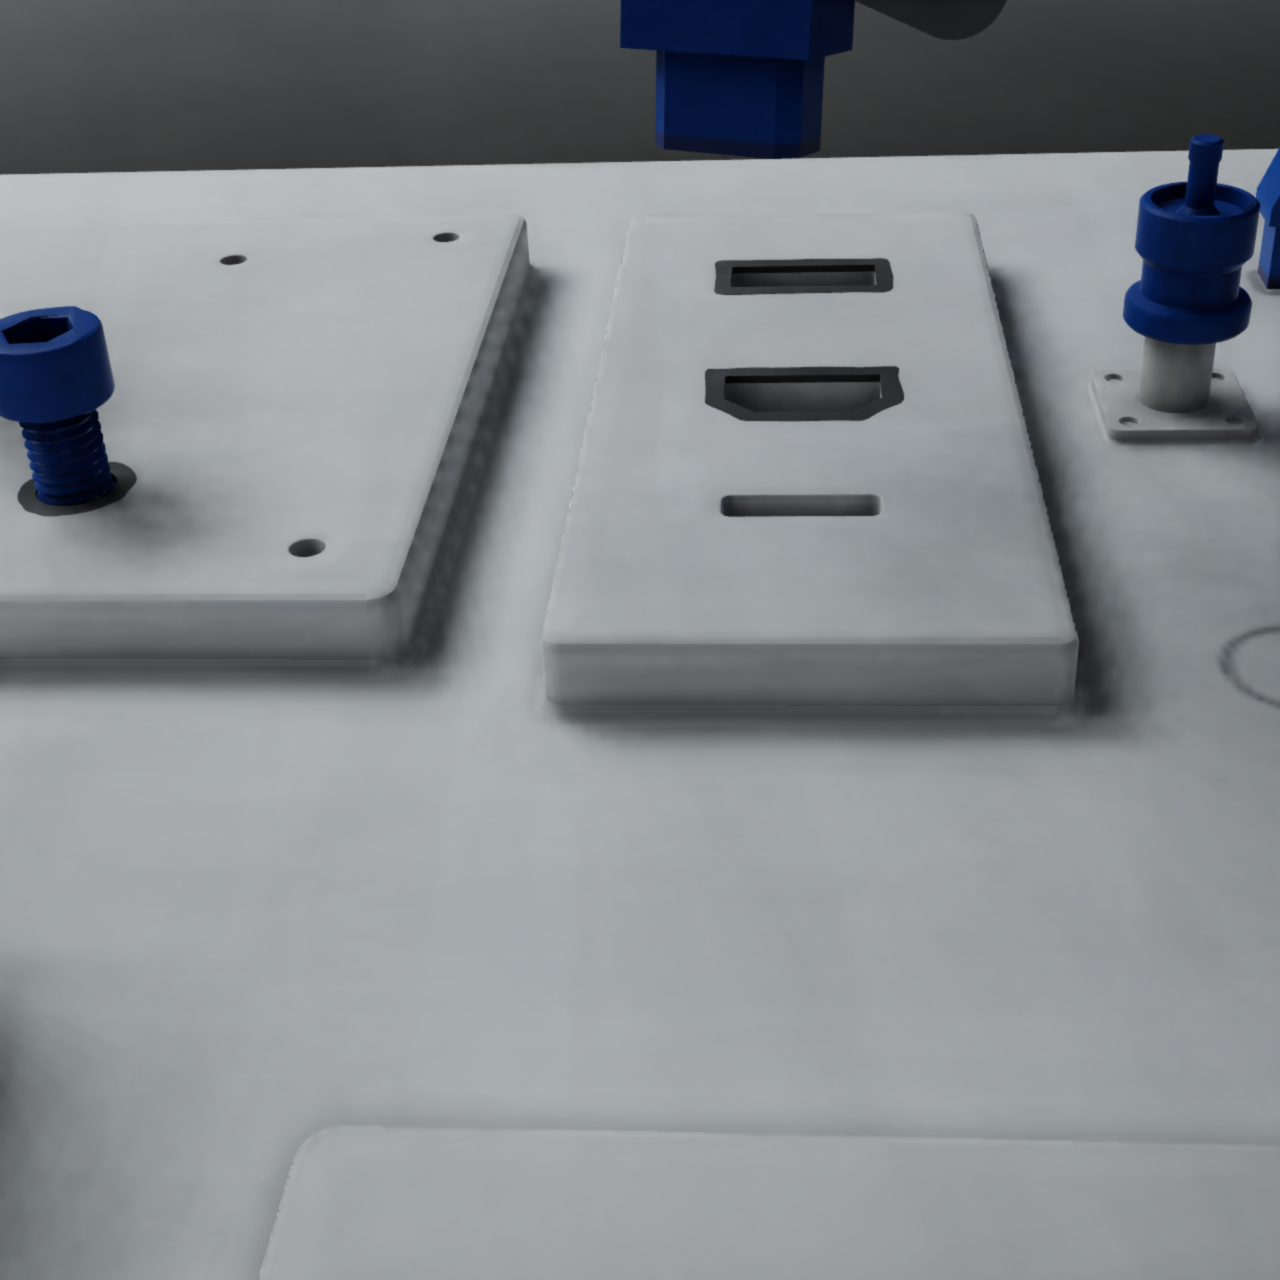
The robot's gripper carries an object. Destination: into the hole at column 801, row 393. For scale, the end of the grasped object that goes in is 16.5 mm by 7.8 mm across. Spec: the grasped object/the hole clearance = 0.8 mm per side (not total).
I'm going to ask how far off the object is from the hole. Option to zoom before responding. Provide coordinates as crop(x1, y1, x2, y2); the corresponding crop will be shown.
crop(350, 0, 1090, 740)
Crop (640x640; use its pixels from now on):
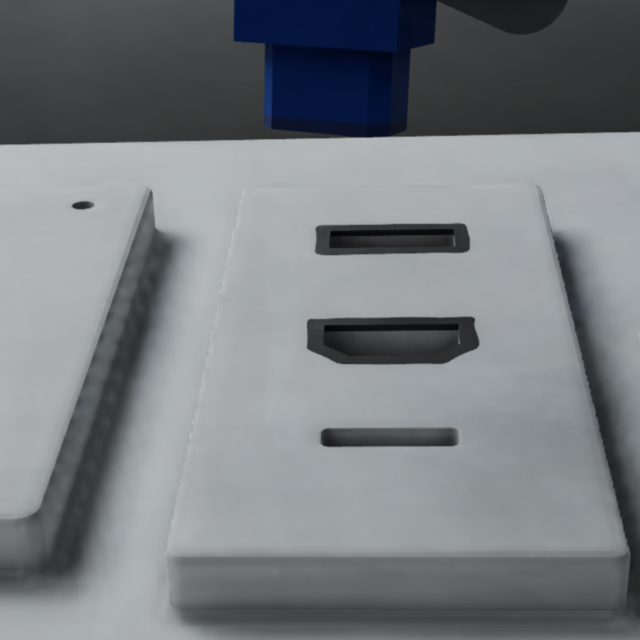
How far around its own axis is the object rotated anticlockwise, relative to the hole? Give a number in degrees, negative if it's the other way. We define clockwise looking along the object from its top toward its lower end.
-22
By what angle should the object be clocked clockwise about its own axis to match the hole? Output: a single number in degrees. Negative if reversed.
-22
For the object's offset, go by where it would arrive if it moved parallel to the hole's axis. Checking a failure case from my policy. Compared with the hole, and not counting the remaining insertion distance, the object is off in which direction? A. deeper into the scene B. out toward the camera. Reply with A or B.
B
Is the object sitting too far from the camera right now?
No
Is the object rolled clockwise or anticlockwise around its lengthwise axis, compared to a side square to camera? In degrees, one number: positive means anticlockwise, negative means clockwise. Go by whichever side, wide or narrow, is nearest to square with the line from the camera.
-24
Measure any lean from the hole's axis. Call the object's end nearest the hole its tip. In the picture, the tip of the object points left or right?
left
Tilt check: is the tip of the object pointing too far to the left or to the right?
left
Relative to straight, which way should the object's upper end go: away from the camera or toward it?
Its upper end should go toward the camera.
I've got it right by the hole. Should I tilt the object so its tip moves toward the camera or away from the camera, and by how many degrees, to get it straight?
Tip away from the camera, 9°
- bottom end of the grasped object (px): (331, 129)
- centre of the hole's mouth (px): (390, 340)
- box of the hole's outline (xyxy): [323, 325, 457, 355]
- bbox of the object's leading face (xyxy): [265, 120, 406, 137]
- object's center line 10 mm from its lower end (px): (334, 42)
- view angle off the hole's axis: 65 degrees
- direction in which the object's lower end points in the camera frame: [-0.01, 0.92, 0.40]
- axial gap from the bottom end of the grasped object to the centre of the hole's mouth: 0.0315 m
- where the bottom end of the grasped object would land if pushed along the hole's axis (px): (335, 364)
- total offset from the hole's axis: 0.0104 m
